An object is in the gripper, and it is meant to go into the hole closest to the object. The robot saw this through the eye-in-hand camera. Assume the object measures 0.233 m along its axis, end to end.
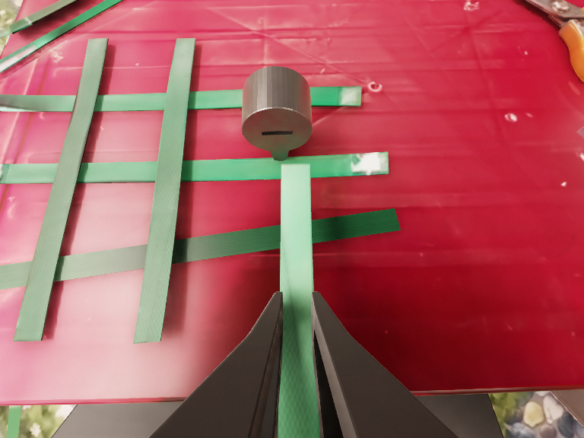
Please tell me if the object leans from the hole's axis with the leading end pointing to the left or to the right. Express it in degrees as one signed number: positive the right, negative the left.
1
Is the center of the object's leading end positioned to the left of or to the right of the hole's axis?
right
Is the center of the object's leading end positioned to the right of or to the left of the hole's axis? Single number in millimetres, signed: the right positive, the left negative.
9.9
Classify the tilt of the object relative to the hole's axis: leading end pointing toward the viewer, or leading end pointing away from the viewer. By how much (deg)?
away, 5°
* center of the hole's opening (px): (277, 132)
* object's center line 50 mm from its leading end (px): (296, 253)
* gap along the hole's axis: 21.8 mm
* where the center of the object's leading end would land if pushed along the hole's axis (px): (294, 130)
